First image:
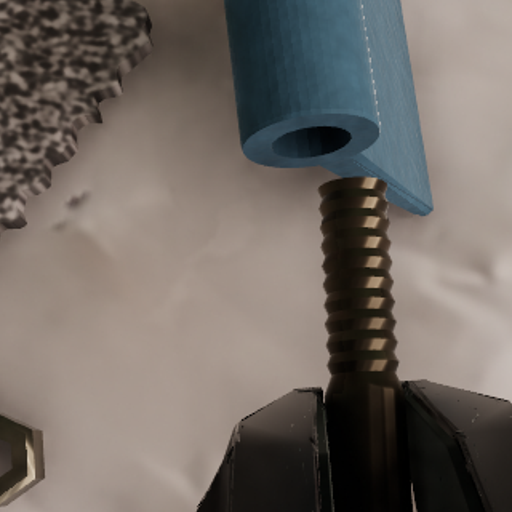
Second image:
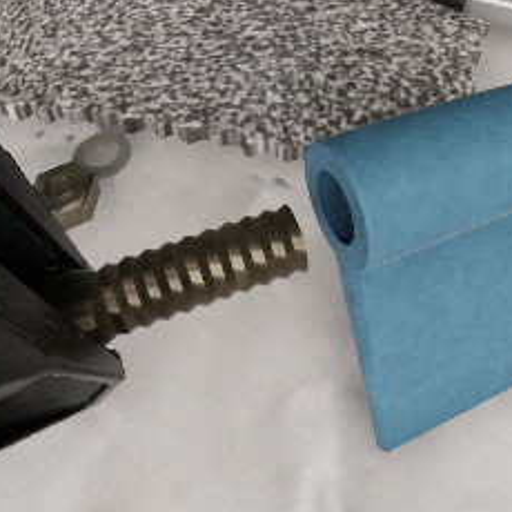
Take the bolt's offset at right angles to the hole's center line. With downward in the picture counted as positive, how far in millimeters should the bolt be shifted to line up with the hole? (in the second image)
-2 mm
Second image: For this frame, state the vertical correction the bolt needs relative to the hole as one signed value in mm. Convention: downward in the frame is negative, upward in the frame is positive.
+2 mm
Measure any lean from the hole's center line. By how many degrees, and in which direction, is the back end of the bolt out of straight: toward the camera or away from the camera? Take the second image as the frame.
3°, away from the camera
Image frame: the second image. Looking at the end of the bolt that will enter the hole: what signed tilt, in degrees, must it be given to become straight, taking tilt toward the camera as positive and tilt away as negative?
-3°
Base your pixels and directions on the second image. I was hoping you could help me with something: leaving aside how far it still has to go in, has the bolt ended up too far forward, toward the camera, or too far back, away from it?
forward
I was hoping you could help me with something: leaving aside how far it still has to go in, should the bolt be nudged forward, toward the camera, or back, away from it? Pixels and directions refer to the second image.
back
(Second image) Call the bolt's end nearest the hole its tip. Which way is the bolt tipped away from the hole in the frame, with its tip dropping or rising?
dropping
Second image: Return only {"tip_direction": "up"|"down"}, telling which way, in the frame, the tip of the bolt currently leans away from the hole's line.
{"tip_direction": "down"}
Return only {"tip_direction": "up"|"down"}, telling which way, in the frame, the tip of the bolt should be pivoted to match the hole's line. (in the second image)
{"tip_direction": "up"}
